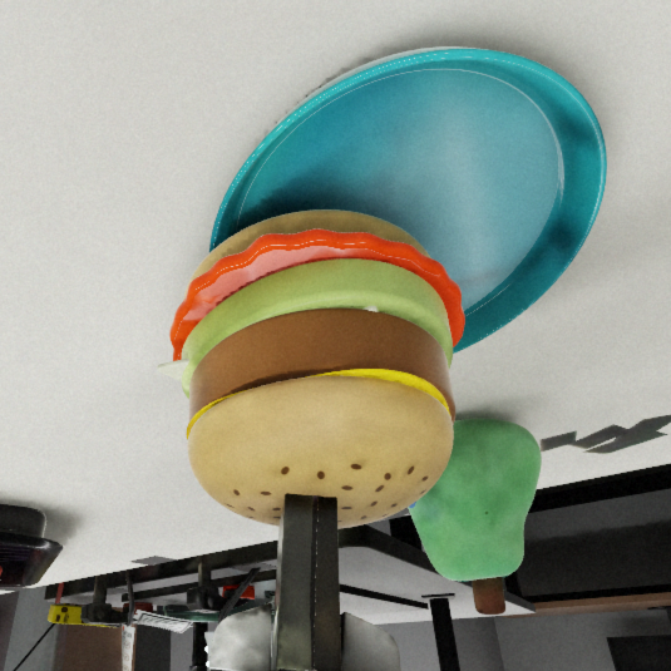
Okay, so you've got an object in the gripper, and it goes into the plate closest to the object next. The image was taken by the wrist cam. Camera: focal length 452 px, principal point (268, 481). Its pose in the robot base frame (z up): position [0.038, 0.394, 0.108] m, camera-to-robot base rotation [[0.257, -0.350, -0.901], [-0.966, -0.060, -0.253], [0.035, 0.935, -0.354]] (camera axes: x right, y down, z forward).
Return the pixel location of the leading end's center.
(304, 309)

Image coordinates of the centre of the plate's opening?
(389, 274)

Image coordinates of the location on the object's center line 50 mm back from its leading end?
(316, 473)

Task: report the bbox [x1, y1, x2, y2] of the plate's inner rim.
[214, 61, 598, 373]

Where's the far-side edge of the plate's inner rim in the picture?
(389, 371)

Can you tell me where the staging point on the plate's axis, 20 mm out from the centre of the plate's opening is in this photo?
(399, 333)

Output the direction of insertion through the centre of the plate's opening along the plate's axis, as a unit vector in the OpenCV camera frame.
[-0.03, -0.93, 0.35]

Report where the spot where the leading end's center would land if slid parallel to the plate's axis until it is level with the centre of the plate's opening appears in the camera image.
(303, 297)

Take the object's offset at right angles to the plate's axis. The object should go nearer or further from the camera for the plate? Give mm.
Nearer, 2 mm.

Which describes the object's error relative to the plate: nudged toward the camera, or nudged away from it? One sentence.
It's nudged away from the camera.

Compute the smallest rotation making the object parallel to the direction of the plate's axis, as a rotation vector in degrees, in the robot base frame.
[-1, 3, 0]

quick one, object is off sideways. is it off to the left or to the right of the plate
to the left

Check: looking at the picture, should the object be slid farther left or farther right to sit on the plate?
Farther right

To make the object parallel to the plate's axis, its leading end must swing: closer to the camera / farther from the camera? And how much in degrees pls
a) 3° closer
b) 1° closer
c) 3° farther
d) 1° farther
c

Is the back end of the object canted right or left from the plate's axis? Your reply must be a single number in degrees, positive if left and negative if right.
+1

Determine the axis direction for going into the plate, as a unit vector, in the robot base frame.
[0.00, 0.00, -1.00]
